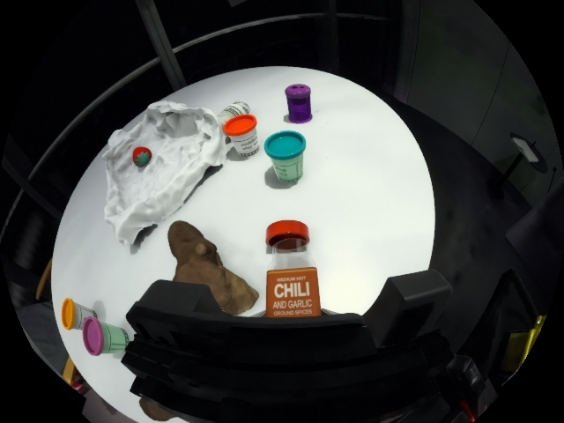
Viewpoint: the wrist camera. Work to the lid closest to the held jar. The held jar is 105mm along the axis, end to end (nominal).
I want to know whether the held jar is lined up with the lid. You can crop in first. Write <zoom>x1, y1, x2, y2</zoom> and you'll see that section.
<zoom>230, 210, 360, 340</zoom>
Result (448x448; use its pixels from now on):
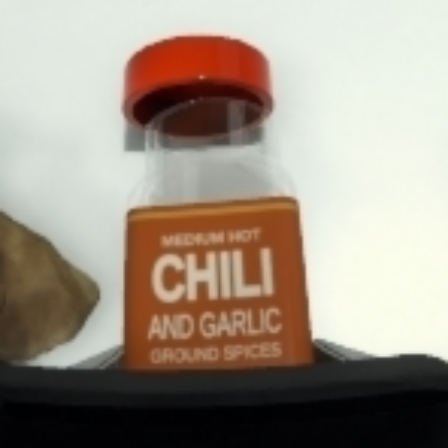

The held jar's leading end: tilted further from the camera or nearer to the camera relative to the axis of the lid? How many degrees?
Further, 9 degrees

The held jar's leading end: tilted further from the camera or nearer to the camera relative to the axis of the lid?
Further

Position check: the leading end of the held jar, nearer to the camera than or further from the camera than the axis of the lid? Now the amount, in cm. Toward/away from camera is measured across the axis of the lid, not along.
Unclear from this view: somewhere between 0.50 cm nearer and 0.50 cm further. A closer look or another angle would help.

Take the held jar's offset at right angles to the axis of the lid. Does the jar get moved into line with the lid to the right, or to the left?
left

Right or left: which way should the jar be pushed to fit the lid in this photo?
It should be pushed to the left.
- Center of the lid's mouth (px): (198, 111)
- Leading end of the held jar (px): (212, 133)
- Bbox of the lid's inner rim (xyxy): [131, 82, 264, 135]
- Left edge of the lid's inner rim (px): (131, 112)
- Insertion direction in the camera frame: [-0.01, -0.85, 0.53]
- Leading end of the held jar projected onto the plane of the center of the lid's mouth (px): (211, 111)
